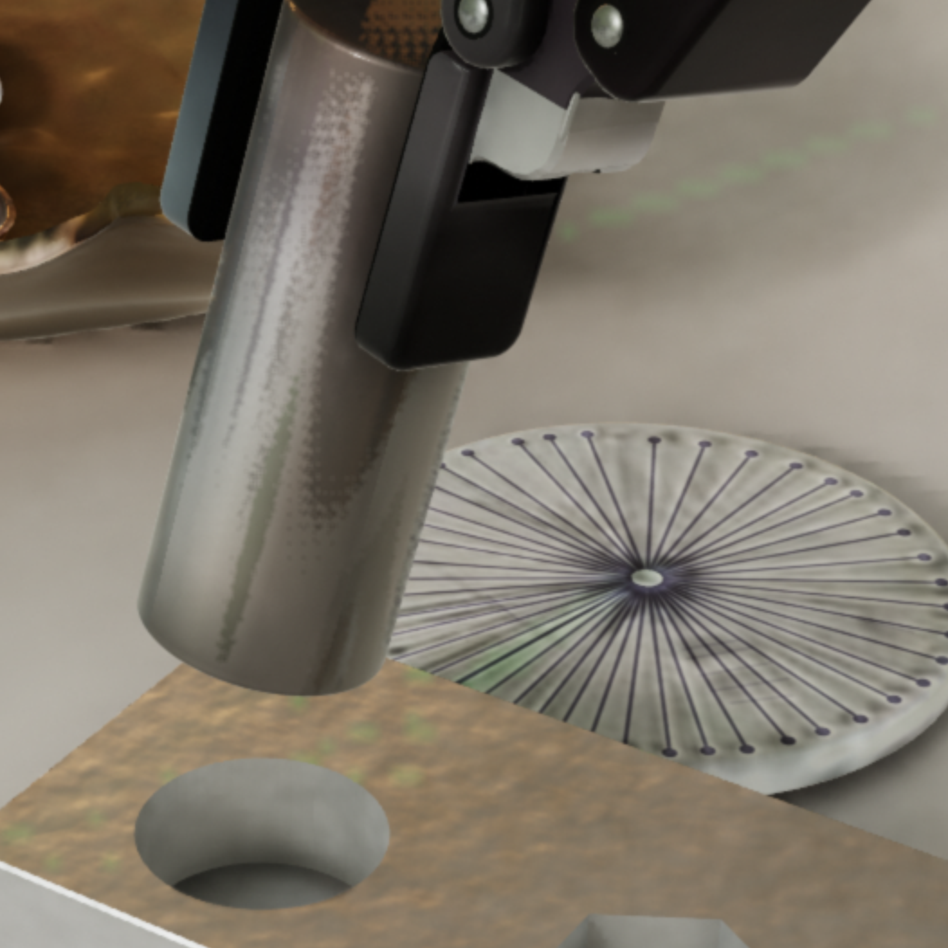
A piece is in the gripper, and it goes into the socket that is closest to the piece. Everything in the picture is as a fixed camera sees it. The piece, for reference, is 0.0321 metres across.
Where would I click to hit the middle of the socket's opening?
(262, 831)

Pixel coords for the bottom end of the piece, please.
(260, 630)

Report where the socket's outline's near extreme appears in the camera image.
(261, 909)

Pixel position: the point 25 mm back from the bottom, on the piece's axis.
(306, 456)

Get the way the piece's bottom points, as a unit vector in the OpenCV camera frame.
[-0.24, 0.85, 0.47]

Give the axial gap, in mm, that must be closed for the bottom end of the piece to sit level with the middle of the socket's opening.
31.3 mm

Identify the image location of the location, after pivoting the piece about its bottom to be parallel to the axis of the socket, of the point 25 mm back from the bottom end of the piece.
(261, 458)

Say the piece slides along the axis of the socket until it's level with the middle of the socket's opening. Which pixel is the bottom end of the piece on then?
(259, 831)

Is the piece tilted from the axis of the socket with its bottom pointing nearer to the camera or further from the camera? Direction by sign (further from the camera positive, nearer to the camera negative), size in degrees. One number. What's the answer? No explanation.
-4

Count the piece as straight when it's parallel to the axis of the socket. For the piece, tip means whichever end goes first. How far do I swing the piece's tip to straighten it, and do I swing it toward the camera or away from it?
4°, away from the camera

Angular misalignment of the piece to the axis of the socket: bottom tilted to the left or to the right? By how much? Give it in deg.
13 degrees left
